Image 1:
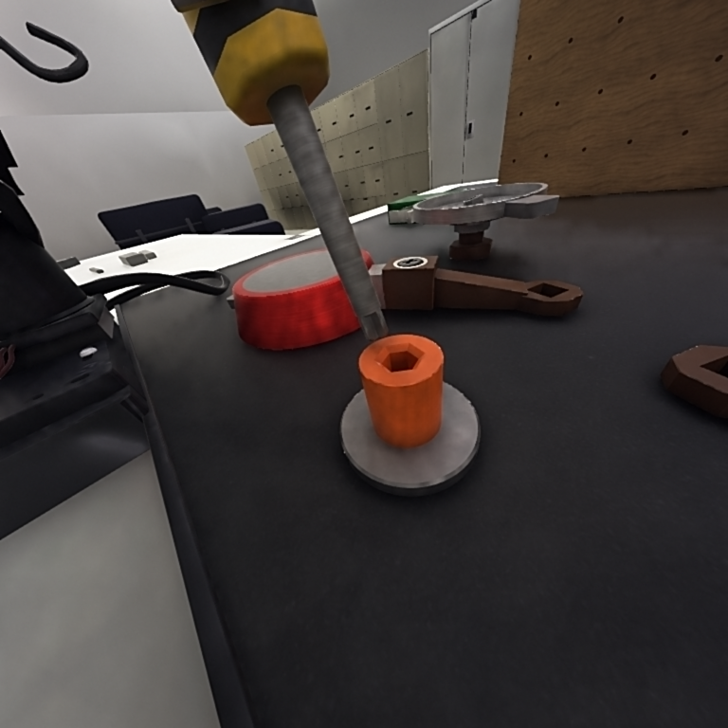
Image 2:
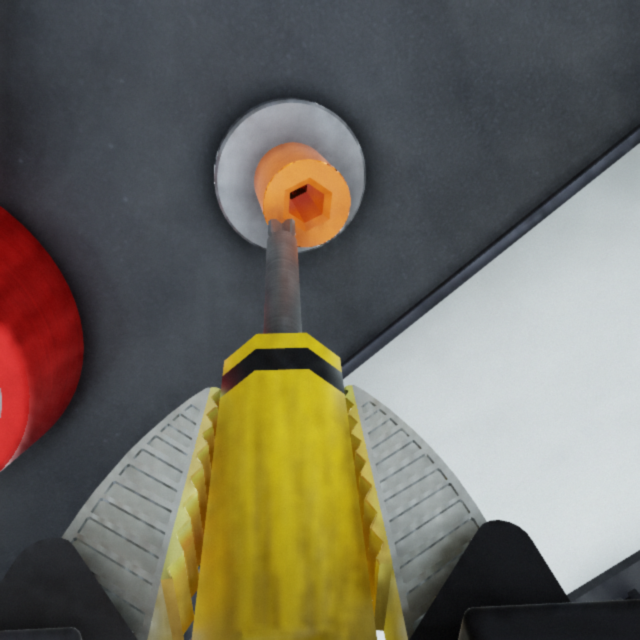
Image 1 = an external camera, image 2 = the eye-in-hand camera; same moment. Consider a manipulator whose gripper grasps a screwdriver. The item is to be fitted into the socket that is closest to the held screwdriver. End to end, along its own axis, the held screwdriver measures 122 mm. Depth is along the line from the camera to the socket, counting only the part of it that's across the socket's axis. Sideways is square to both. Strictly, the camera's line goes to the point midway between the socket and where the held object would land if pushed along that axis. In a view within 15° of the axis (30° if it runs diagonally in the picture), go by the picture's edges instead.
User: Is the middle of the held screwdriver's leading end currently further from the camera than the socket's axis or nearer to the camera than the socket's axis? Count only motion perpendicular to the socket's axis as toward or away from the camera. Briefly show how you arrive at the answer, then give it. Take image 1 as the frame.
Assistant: Image 1: leading end at [378, 335], socket at [399, 356]
Image 2: leading end at [281, 227], socket at [307, 205]
Let g be the gap along the axis, d the offset away from image 1's camera, and s the offset to the right in image 1
s ≈ -6.2 mm
In image 1 it looks 8.1 mm out along the axis: 0.8 g + 0.6 d + 0.03 s = 8.1
In image 2 it looks 1.2 mm out along the axis: 0.31 g - 0.58 d - 0.75 s = 1.2
Solving: g = 4.2 mm, d = 8.2 mm
So: further
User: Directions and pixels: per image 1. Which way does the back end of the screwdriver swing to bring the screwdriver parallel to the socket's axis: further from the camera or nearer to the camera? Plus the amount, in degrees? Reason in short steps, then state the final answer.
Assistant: If it were straight, the screwdriver would be seen about 59° from end-on
It's seen about 66° from end-on
Its back end leans 66 - 59 = 7° further from the camera, so its leading end points nearer to the camera
So: 7° nearer
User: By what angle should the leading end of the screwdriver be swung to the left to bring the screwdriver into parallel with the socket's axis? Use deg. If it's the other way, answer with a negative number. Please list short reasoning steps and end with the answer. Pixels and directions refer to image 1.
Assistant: Leading end at [378, 335]
50 mm back along its center line: [312, 169]
If it were straight, that would be at [348, 152]
The difference has a component of 41.1 px to the left
At about 4.07 px/mm, that's 41.1 / 4.07 = 10.1 mm
Its back end leans asin(10.1 / 50) = 12° that way, so its leading end points to the right
So: +12
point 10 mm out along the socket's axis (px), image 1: [396, 330]
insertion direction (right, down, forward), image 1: [0.17, 0.78, 0.60]
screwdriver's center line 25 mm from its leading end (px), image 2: [282, 272]
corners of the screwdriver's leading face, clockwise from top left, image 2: [269, 216], [293, 216], [294, 237], [270, 238]
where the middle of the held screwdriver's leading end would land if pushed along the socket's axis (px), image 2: [280, 223]
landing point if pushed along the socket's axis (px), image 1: [379, 345]
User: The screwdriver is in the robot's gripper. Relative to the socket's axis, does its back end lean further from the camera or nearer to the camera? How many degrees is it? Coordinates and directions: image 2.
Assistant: 7° further
